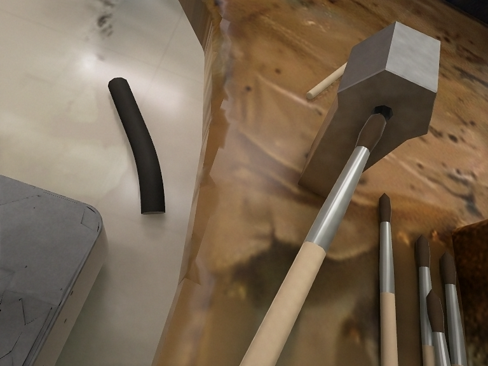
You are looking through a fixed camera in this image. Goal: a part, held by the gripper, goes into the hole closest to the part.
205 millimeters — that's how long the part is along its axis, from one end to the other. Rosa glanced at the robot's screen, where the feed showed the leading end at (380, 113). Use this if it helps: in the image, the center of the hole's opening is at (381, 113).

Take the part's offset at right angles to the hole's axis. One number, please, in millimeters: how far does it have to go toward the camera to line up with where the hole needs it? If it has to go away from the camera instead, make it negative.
-2 mm
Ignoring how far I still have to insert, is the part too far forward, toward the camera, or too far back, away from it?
It's too far forward.
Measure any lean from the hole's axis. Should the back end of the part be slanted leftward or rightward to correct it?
It should be slanted rightward.
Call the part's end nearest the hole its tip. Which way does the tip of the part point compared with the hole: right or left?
Right
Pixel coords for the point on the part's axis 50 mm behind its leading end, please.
(319, 238)
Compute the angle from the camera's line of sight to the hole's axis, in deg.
39.6°
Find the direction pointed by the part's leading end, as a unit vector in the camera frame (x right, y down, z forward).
[0.51, -0.73, 0.45]
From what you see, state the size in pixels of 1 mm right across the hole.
3.2
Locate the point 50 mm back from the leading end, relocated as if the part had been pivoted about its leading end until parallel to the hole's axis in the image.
(352, 248)
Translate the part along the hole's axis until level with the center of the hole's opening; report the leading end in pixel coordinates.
(382, 107)
